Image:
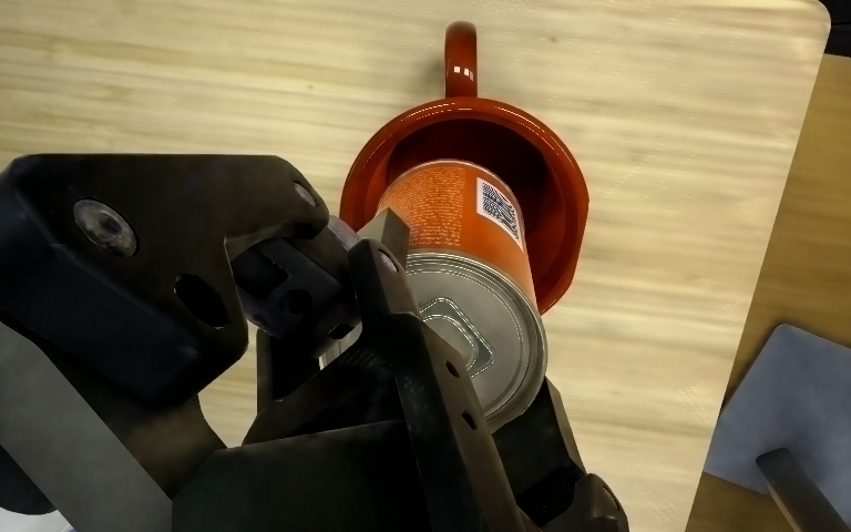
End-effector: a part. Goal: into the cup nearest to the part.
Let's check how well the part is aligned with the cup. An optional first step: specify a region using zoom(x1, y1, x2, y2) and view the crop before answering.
zoom(230, 0, 670, 440)
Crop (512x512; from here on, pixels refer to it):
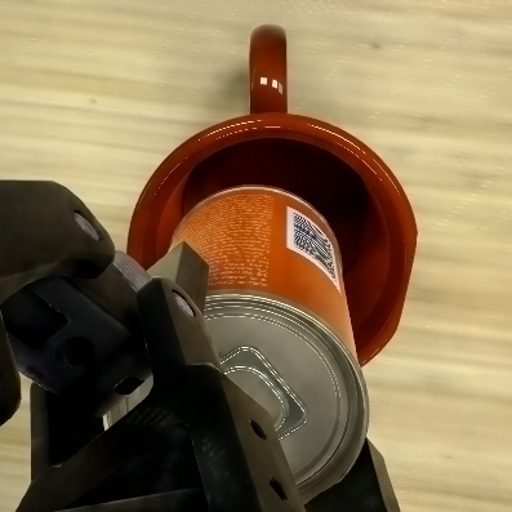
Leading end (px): (253, 270)
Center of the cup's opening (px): (270, 265)
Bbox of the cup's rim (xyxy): [139, 129, 405, 385]
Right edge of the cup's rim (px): (404, 279)
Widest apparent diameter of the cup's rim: 267 px
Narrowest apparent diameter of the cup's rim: 254 px
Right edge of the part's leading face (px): (341, 279)
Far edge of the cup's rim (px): (257, 386)
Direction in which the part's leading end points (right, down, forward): [0.07, -0.39, 0.92]
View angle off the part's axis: 20°
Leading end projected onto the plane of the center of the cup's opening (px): (254, 264)
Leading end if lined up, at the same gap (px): (270, 271)
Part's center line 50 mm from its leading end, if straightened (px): (245, 327)
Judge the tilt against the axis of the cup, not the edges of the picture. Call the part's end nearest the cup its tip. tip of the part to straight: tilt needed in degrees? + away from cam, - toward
+4°
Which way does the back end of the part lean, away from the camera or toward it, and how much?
Away from the camera, 4 degrees.
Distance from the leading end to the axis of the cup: 5.1 mm
